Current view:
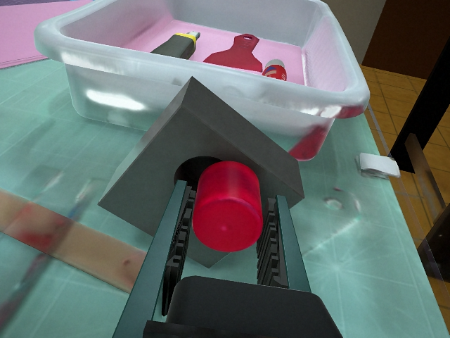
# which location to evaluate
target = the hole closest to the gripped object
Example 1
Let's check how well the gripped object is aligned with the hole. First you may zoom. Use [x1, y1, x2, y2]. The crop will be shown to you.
[120, 70, 320, 270]
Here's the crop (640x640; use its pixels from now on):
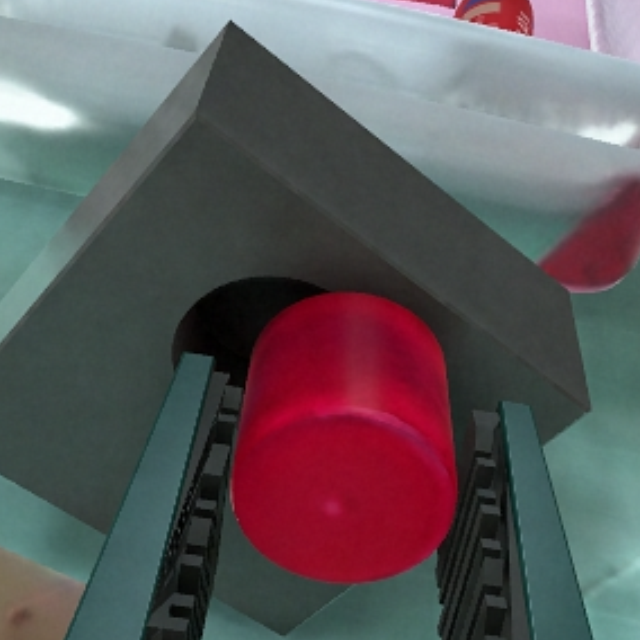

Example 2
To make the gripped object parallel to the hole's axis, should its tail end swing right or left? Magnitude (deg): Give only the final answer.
0°

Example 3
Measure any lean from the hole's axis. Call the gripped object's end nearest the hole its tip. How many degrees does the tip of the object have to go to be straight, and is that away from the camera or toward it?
4°, toward the camera

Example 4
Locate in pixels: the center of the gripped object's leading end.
(347, 373)

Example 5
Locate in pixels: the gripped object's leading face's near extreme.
(359, 290)

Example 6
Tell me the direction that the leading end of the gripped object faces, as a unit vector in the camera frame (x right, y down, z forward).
[0.05, -0.54, 0.84]

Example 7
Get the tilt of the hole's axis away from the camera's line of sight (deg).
39°

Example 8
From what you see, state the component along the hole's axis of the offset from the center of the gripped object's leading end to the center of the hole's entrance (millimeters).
2 mm

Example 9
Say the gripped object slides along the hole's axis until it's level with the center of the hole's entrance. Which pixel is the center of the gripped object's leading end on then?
(347, 365)
